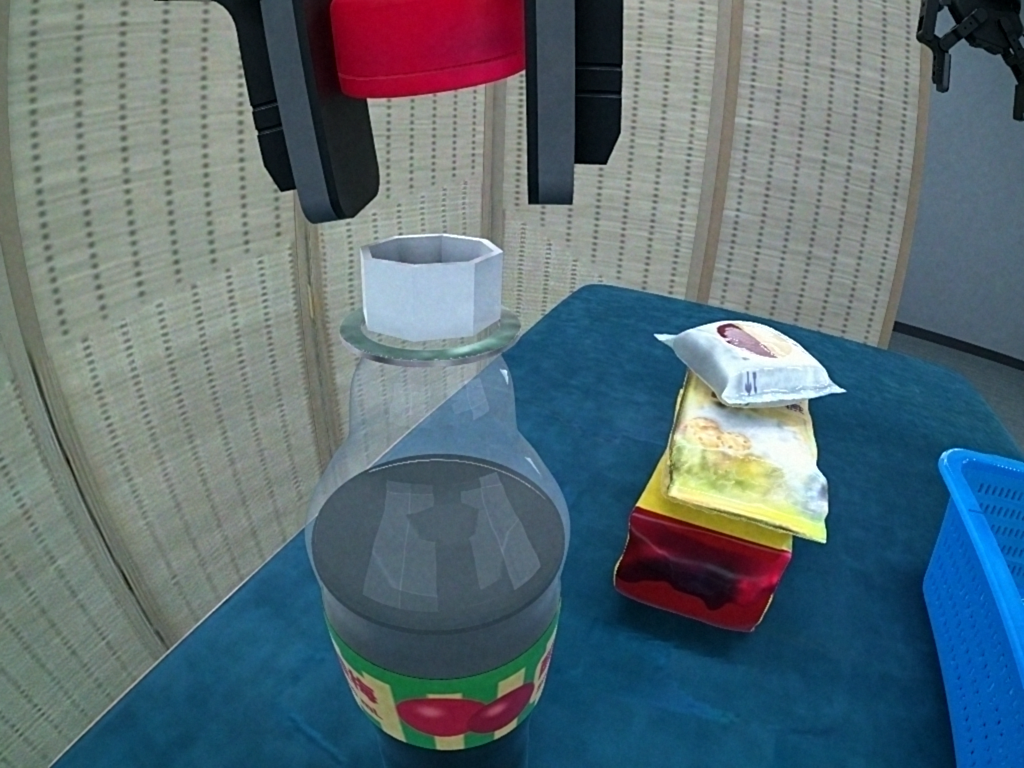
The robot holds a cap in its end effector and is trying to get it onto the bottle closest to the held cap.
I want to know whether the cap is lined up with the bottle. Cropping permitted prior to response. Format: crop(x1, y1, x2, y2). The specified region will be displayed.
crop(150, 0, 590, 440)
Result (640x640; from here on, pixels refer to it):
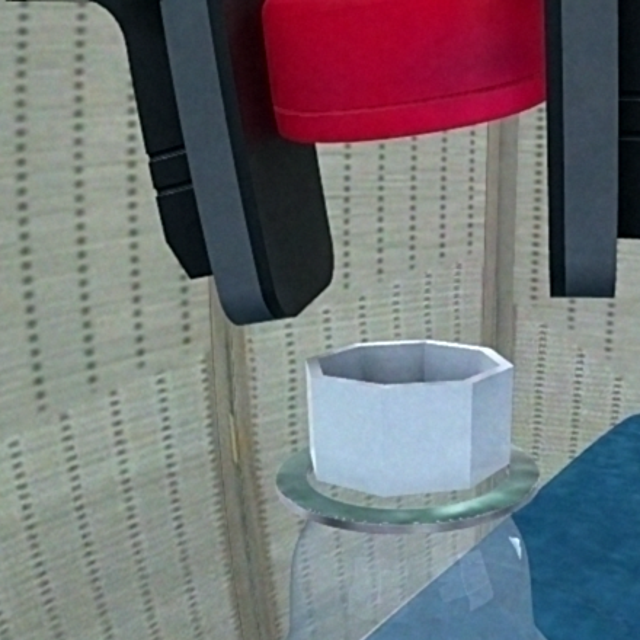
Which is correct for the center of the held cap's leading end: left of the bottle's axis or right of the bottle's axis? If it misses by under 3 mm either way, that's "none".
none
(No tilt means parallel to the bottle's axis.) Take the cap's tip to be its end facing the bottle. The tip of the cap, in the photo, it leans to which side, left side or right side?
right
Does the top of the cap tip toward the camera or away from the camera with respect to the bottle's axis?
toward
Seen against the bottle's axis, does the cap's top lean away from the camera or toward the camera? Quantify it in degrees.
toward, 18.6 degrees
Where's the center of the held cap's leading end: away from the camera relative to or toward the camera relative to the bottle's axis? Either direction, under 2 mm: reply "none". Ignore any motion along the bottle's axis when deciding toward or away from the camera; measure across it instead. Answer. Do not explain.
none
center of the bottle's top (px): (406, 360)
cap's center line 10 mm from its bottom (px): (404, 18)
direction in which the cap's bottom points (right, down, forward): [0.07, 0.68, 0.73]
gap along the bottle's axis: 30.5 mm
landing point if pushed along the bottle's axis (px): (410, 361)
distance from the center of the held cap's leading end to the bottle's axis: 0.5 mm
